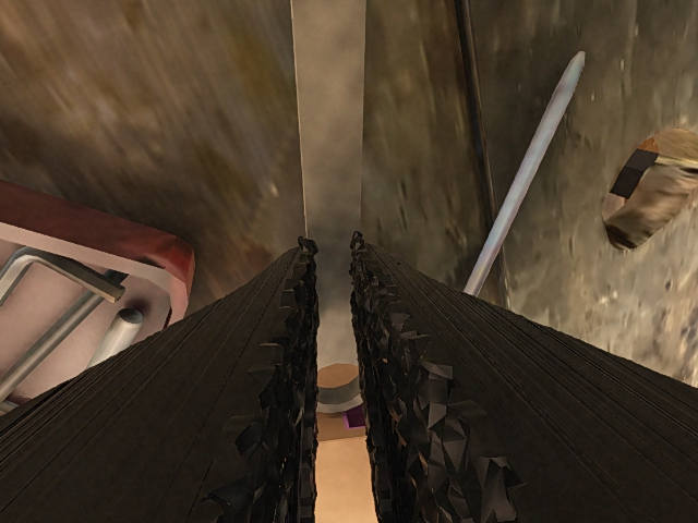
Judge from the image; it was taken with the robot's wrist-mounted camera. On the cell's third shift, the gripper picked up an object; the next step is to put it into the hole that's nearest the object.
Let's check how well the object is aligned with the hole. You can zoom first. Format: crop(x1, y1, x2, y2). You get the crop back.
crop(110, 90, 520, 500)
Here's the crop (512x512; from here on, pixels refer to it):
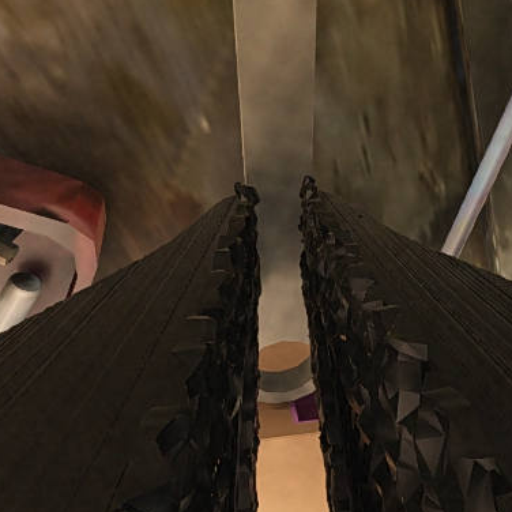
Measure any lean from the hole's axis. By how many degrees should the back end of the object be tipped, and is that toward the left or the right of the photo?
3°, toward the right.
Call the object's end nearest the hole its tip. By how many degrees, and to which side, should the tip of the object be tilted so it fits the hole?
3° to the left
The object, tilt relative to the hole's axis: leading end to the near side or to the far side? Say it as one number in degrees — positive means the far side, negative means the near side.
5
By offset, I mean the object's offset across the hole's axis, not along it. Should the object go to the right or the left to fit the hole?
It should go to the right.
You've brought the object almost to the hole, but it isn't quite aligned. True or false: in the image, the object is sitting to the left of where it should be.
True
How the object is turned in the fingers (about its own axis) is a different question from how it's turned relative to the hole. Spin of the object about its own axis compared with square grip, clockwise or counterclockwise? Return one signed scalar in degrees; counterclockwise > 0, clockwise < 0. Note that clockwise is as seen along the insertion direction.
6
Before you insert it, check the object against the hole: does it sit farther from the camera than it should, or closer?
Closer
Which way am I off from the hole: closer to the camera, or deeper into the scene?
Closer to the camera.
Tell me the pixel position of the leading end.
(282, 390)
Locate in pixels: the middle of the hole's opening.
(346, 401)
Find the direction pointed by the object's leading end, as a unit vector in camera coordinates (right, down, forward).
[-0.01, 0.85, 0.52]
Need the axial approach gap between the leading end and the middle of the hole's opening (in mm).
3 mm
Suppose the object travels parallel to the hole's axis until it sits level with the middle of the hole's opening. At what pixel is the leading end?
(281, 399)
